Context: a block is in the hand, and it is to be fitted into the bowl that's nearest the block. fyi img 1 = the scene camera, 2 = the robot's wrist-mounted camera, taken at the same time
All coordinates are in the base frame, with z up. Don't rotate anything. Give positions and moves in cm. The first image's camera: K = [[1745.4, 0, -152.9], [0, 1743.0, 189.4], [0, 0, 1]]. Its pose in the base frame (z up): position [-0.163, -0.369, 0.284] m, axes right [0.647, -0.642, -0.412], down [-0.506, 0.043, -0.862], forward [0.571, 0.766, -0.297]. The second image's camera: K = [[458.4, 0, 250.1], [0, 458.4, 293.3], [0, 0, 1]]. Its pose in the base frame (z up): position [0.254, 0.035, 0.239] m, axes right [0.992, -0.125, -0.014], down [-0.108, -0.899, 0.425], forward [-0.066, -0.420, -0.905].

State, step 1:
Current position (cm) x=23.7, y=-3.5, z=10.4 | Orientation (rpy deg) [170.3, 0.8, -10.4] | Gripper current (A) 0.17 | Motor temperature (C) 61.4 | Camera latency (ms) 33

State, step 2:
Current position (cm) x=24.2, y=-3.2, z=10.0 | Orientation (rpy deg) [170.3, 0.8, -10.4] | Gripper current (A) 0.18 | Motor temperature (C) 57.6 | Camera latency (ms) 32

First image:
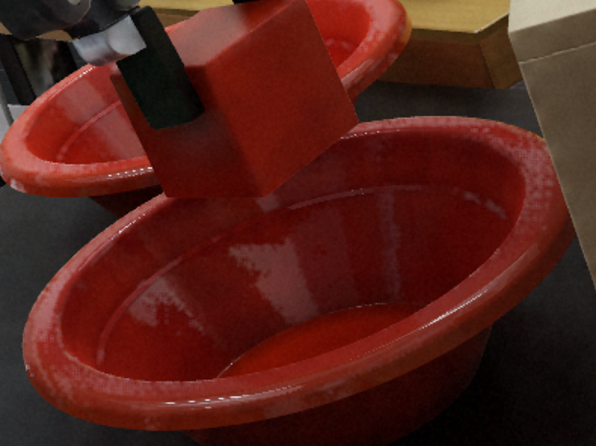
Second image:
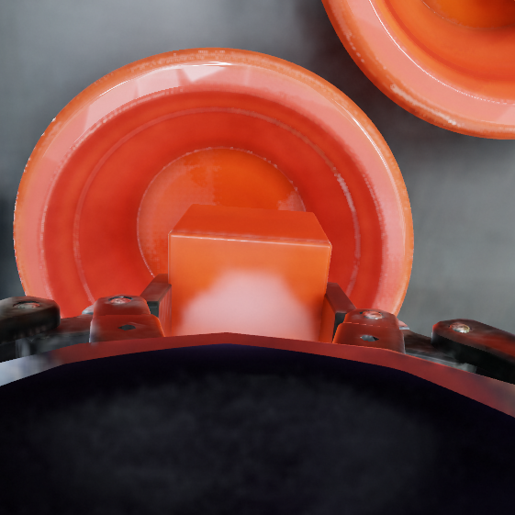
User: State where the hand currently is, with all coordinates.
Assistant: x=24.2, y=-3.2, z=10.0
